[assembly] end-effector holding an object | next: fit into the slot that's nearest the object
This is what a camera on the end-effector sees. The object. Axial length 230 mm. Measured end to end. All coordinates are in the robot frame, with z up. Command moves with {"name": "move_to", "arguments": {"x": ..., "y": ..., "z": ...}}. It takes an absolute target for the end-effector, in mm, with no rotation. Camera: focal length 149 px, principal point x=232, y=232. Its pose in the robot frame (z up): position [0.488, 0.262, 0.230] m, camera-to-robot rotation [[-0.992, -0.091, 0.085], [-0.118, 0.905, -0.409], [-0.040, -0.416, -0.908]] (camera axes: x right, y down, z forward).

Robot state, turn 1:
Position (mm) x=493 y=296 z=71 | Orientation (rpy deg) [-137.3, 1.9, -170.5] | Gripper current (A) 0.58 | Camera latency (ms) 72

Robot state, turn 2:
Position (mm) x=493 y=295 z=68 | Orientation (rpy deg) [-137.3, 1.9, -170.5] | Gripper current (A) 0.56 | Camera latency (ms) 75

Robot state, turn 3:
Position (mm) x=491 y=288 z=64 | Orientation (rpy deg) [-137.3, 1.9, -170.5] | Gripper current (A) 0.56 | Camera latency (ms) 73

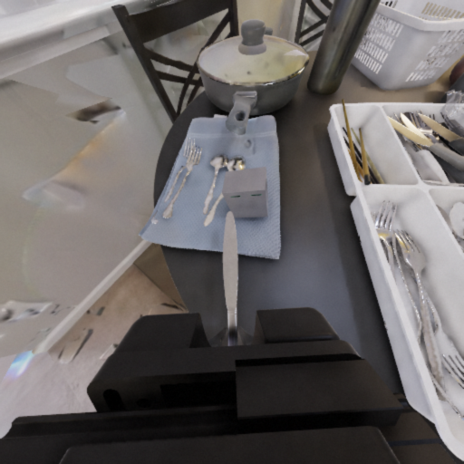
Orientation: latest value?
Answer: [-137.3, 1.9, -170.5]
